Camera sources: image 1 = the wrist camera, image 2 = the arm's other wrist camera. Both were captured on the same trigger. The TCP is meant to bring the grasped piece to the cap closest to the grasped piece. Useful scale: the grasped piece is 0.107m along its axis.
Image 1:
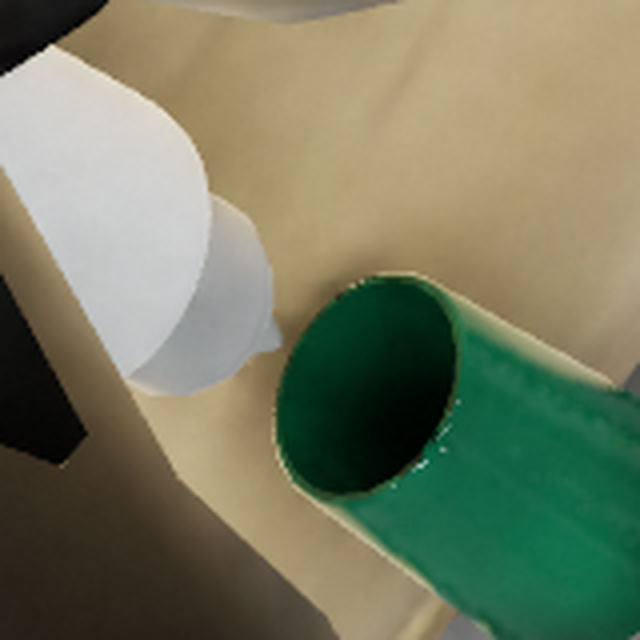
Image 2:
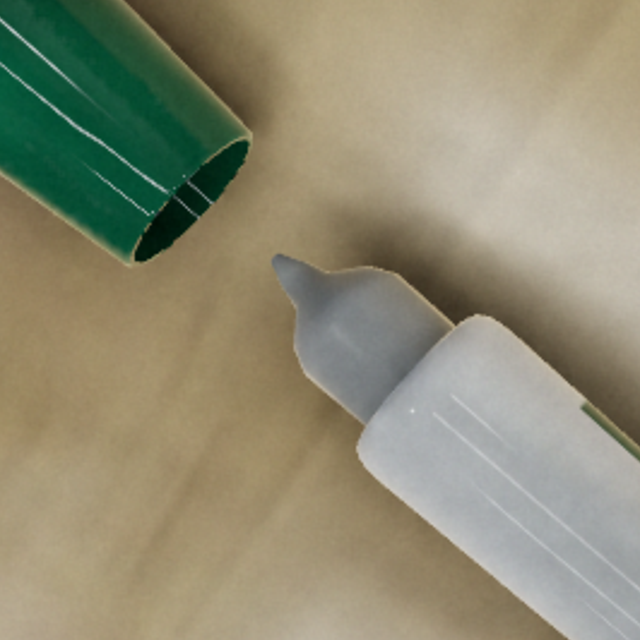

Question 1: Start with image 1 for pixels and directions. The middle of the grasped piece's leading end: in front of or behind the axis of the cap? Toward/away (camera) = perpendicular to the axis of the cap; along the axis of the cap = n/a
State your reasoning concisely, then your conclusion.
Image 1: leading end at [275, 341], cap at [365, 385]
Image 2: leading end at [274, 257], cap at [192, 201]
Let g be the gap along the axis, d the offset away from image 1's camera, and s the offset downward in image 1
s ≈ 0.7 mm
In image 1 it looks 5.8 mm out along the axis: 0.73 g + 0.69 d = 5.8
In image 2 it looks 7.2 mm out along the axis: 0.98 g + 0.13 d - 0.12 s = 7.2
Solving: g = 7.3 mm, d = 0.6 mm
Answer: Behind
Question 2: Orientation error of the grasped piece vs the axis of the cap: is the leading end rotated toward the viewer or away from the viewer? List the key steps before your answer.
If it were straight, the grasped piece would be seen about 49° from end-on
It's seen about 44° from end-on
Its rear end leans 49 - 44 = 5° toward the viewer, so its leading end points away from the viewer
Answer: Away
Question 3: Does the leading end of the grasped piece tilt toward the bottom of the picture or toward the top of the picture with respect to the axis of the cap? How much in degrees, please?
Up, 4 degrees
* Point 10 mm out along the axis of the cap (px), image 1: [258, 315]
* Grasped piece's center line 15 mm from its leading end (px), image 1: [106, 255]
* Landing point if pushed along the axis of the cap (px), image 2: [200, 193]
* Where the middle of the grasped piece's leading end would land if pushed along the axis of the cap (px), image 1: [353, 391]
